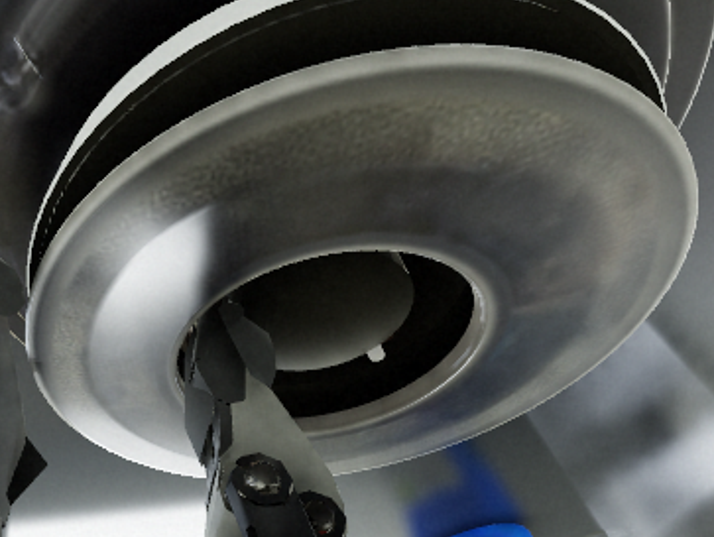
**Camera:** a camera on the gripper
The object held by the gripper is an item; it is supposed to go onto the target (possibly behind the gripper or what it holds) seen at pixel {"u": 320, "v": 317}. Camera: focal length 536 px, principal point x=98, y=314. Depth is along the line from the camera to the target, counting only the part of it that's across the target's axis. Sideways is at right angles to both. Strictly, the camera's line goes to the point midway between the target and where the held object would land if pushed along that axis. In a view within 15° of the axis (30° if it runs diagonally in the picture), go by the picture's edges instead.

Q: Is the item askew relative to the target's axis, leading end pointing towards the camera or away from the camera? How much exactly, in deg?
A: towards, 1°
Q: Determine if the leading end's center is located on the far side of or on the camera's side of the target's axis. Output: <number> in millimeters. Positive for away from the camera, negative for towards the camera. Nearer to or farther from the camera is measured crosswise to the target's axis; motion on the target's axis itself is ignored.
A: +6
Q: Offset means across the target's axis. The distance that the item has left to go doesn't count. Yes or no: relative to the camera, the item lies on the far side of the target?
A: Yes
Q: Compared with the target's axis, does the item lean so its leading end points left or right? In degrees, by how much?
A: right, 1°
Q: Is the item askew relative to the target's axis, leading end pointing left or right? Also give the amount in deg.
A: right, 1°
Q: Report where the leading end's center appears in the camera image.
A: x=315, y=345
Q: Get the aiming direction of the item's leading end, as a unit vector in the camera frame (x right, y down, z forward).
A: [0.00, -0.74, 0.67]
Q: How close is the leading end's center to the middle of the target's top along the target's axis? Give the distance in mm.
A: 2 mm
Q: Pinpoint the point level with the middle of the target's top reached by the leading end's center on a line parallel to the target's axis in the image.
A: x=312, y=337
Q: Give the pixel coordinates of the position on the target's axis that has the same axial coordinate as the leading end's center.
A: x=323, y=325
